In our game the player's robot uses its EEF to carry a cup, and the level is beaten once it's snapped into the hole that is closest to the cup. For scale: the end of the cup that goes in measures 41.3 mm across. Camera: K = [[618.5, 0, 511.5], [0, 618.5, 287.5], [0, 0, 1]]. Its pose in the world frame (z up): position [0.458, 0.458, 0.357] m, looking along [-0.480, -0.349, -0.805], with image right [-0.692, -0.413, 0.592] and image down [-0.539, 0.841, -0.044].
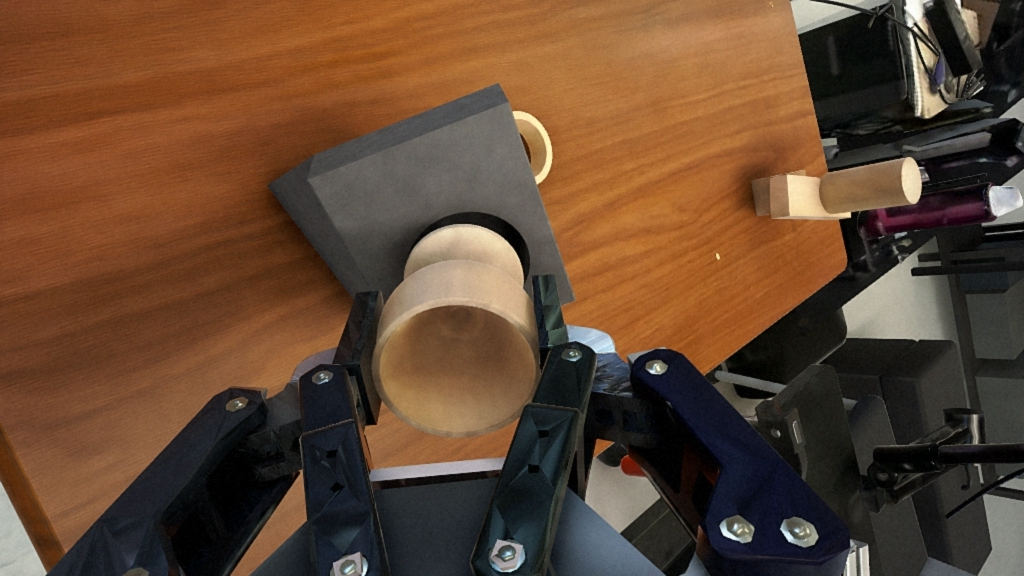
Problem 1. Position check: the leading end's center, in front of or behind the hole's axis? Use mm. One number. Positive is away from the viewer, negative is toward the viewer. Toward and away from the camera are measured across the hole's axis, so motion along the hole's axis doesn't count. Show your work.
Leading end at (464, 276), hole at (469, 267)
Gap along the axis ≈ 6.7 mm
Pushed straight in, it lands at (462, 267)
Its miss has a component of 1.9 px toward the viewer
Scale that way ≈ 2.37 px/mm
Offset = 1.9 / 2.37 = 0.8 mm
Answer: -0.8

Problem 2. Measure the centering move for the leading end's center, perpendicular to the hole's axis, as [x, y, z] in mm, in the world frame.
[-2.1, -1.0, 1.0]

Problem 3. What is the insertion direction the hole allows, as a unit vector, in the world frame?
[0.00, -0.67, -0.74]

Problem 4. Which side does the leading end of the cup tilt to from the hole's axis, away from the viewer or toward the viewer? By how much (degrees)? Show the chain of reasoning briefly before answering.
If it were straight, the cup would be seen about 32° from end-on
It's seen about 27° from end-on
Its back end leans 32 - 27 = 5° toward the viewer, so its leading end points away from the viewer
Answer: 5 degrees away

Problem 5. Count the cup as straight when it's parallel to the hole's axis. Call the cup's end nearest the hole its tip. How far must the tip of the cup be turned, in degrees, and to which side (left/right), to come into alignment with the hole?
6 degrees, left

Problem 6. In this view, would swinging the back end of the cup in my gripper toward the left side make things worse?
Yes

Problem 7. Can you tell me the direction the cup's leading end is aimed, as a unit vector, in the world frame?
[-0.14, -0.69, -0.71]

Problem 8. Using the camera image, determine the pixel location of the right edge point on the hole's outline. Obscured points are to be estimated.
(529, 256)

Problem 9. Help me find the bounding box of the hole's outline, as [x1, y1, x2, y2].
[407, 212, 530, 317]

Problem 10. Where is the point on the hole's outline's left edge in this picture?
(408, 279)

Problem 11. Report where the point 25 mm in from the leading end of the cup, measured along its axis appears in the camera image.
(462, 312)

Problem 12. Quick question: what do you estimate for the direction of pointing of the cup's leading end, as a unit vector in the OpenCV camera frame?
[-0.04, -0.47, 0.88]

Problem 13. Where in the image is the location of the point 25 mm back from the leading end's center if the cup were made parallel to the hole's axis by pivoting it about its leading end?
(471, 317)

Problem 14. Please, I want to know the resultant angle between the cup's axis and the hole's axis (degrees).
8
